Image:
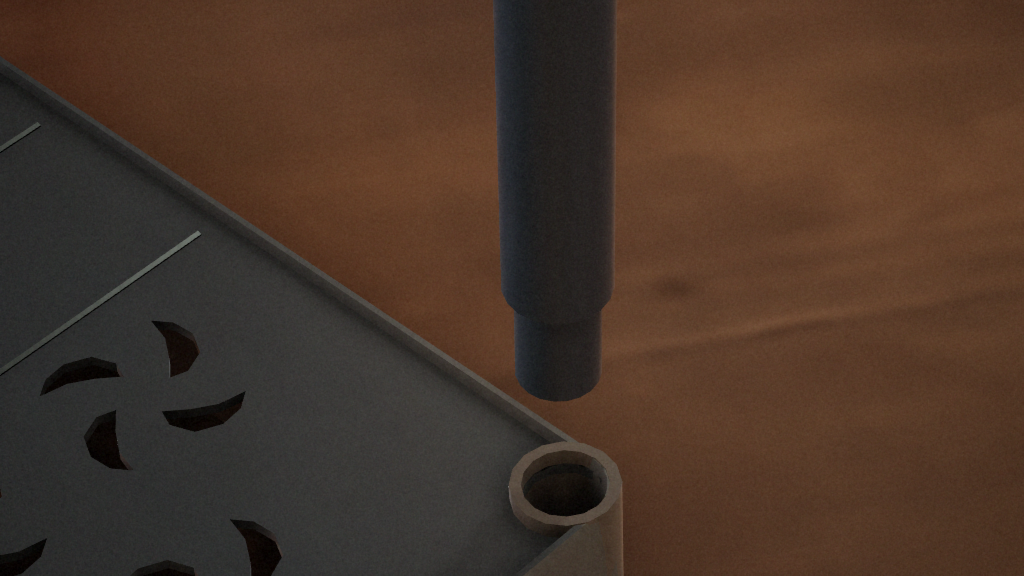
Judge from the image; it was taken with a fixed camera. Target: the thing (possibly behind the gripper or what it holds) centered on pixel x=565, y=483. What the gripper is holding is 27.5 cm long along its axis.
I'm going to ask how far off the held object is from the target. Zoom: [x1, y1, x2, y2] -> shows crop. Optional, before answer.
[330, 30, 810, 510]
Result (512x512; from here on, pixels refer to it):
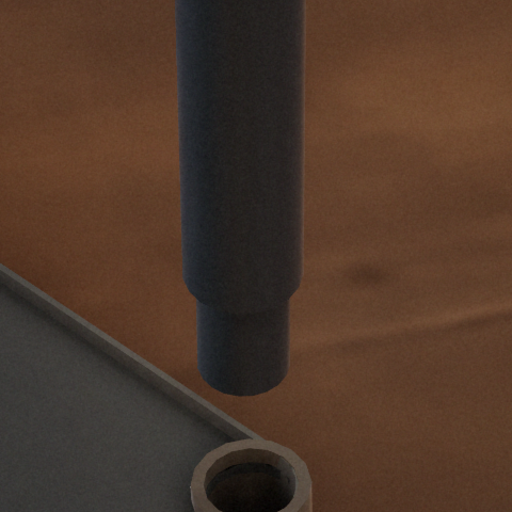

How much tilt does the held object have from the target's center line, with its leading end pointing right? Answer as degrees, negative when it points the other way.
-1

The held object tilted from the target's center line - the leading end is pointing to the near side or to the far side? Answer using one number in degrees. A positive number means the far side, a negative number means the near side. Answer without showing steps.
2

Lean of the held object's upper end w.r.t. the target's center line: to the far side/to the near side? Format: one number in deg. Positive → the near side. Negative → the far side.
2

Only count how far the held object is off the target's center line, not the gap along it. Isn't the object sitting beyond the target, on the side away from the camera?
Yes
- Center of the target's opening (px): (251, 483)
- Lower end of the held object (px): (243, 361)
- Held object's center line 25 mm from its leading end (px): (242, 232)
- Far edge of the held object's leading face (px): (242, 327)
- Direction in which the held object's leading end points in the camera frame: [0.02, 0.69, 0.73]
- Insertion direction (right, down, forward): [0.03, 0.71, 0.70]

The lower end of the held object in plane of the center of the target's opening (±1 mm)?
No
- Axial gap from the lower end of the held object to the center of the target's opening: 20.2 mm
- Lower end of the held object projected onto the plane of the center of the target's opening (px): (247, 462)
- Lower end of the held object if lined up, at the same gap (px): (247, 382)
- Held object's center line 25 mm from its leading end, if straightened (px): (239, 227)
